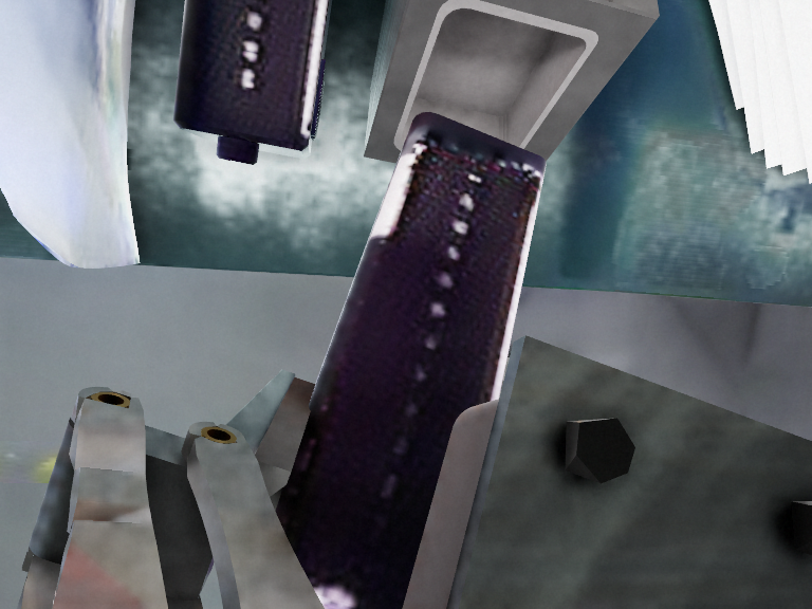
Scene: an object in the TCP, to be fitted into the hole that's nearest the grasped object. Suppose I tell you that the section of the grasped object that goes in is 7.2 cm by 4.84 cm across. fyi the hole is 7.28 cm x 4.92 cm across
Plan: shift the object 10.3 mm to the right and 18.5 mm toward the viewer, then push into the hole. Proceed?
No. Tilt the object's tail end 11 degrees to the right and 6 degrees away from the viewer, pivoting on its leading end. Then make that move, and slide it straight in.
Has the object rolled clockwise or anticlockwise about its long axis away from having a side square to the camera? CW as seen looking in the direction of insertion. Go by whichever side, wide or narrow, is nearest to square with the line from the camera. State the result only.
clockwise
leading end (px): (452, 189)
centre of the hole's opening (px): (481, 100)
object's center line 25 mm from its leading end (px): (437, 240)
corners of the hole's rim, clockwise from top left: (449, 3), (591, 40), (504, 168), (397, 145)
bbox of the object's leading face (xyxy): [378, 103, 548, 253]
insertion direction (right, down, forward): [0.06, -0.92, 0.39]
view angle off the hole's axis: 47 degrees
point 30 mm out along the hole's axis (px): (480, 165)
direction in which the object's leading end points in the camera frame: [0.26, -0.85, 0.45]
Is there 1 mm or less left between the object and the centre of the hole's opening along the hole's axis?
no
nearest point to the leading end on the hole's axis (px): (480, 160)
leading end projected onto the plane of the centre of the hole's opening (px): (454, 132)
